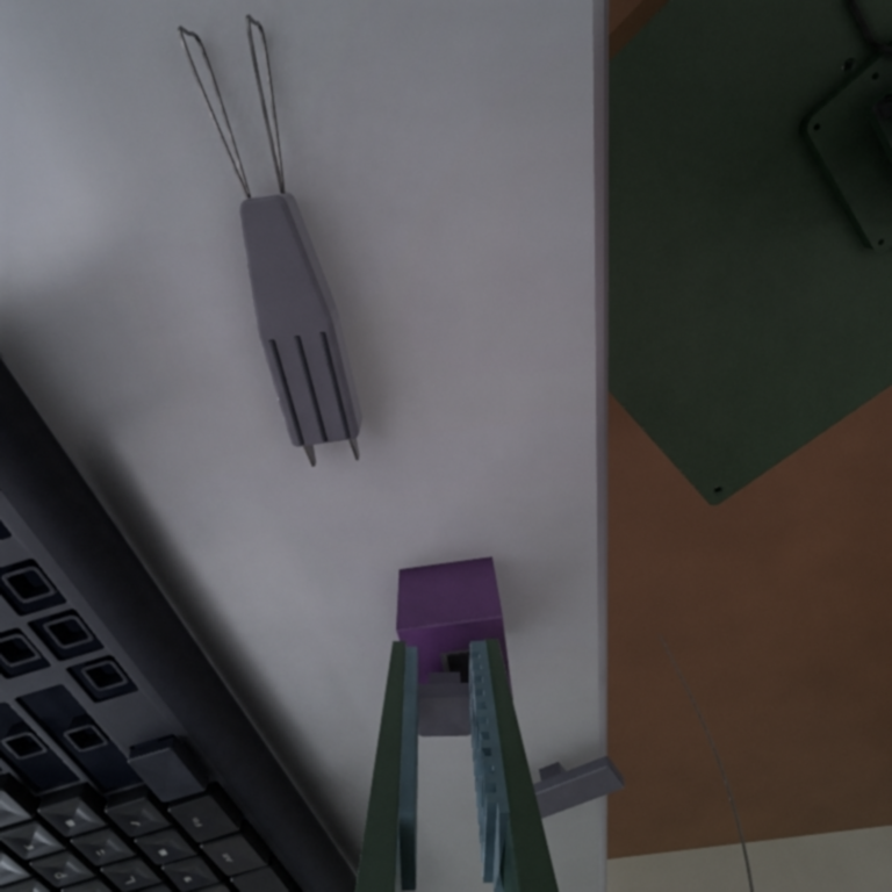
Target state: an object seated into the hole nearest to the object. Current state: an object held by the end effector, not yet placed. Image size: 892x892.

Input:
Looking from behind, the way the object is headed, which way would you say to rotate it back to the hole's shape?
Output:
Counterclockwise.

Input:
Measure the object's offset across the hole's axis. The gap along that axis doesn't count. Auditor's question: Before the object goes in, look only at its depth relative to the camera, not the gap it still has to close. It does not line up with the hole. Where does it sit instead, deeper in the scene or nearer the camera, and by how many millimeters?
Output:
Deeper in the scene, 2.6 mm

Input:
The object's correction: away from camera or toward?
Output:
Toward the camera.

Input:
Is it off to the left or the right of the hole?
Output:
left
